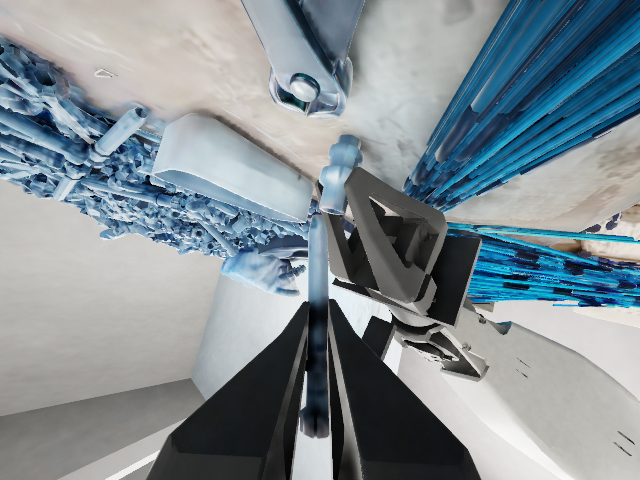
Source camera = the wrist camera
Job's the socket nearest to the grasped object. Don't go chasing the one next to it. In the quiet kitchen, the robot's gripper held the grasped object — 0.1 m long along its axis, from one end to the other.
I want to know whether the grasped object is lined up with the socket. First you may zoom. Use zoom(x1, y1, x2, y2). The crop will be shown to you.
zoom(250, 170, 360, 280)
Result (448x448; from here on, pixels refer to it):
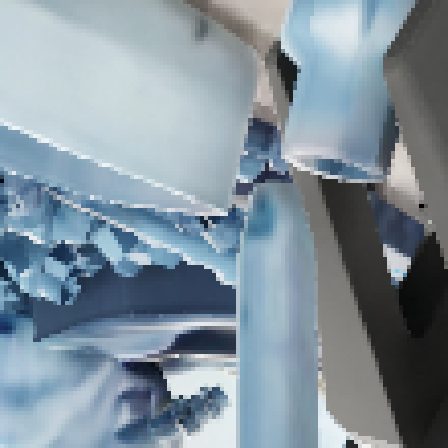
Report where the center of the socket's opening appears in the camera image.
[333, 167]
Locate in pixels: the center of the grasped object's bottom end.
[275, 190]
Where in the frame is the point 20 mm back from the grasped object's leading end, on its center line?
[277, 332]
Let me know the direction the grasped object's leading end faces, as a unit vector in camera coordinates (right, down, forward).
[-0.01, -0.96, 0.27]
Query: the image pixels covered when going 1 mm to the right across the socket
7.3
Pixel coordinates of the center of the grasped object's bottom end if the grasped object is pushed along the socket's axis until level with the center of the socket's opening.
[284, 155]
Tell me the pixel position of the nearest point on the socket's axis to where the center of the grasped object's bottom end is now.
[325, 202]
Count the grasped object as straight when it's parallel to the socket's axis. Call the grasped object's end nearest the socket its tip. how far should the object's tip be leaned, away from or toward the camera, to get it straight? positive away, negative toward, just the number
-12.0°
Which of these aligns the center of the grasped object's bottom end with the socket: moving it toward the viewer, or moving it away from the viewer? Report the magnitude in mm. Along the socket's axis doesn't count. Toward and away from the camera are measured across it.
Unclear from this view: somewhere between 4.0 mm toward and 7.0 mm away. I'd look again from closer, or from another side.
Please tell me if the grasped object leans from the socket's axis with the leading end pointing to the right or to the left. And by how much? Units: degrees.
13.5 degrees left
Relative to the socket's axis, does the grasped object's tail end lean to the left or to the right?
Right
